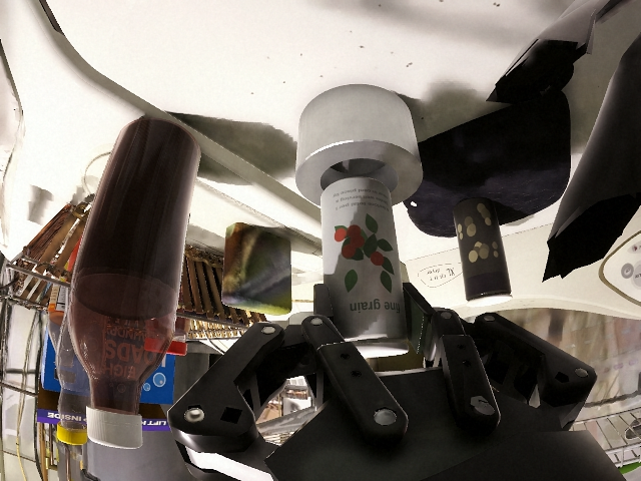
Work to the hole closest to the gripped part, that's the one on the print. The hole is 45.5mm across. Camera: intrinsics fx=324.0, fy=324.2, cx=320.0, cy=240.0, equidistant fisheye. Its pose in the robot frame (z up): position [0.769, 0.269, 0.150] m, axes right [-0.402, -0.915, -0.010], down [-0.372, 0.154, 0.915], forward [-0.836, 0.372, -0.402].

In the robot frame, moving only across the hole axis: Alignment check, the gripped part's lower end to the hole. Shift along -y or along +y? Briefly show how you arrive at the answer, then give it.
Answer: Move right ≈ 2.8 mm, along [-0.28, -0.96, 0.00]
Move farther from the camera ≈ -8.1 mm, along [-0.96, 0.28, 0.00]
y: 2.8 × -0.96 + -8.1 × 0.28 = -5.0 mm
Answer: -y
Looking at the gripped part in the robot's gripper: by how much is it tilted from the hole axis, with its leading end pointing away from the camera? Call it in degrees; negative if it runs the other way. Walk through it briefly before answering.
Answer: If it were straight, the gripped part would be seen about 58° from end-on
It's seen about 58° from end-on
Its back end leans 58 - 58 = 0°
Answer: 0
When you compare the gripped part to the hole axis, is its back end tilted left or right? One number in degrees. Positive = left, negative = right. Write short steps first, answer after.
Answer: Leading end at [355, 195]
50 mm back along its center line: [360, 275]
If it were straight, that would be at [358, 276]
The difference has a component of 2.0 px right
At about 1.88 px/mm, that's 2.0 / 1.88 = 1.1 mm
Its back end leans asin(1.1 / 50) = 1° that way, so its leading end points left
Answer: -1
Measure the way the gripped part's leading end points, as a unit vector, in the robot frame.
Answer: [0.00, 0.02, -1.00]
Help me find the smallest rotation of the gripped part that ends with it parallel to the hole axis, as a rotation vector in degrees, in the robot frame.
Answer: [-1, 0, 0]
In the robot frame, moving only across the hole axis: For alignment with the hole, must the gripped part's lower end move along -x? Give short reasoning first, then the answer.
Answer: Move right ≈ 2.8 mm, along [-0.28, -0.96, 0.00]
Move farther from the camera ≈ -8.1 mm, along [-0.96, 0.28, 0.00]
x: 2.8 × -0.28 + -8.1 × -0.96 = 7.0 mm
Answer: No
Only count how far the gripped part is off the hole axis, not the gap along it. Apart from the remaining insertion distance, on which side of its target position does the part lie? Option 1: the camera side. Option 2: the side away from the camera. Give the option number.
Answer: 2
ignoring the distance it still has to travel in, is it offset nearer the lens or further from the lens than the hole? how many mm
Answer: further from the lens, 8.1 mm
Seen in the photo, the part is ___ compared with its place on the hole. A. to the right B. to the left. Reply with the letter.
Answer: B
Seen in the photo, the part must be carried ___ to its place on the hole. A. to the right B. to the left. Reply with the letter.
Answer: A
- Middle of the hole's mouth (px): [359, 182]
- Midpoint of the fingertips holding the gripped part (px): [362, 297]
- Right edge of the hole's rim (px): [398, 181]
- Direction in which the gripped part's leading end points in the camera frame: [-0.01, -0.91, 0.41]
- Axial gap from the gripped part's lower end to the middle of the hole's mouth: 3.4 mm
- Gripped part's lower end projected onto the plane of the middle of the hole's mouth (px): [355, 190]
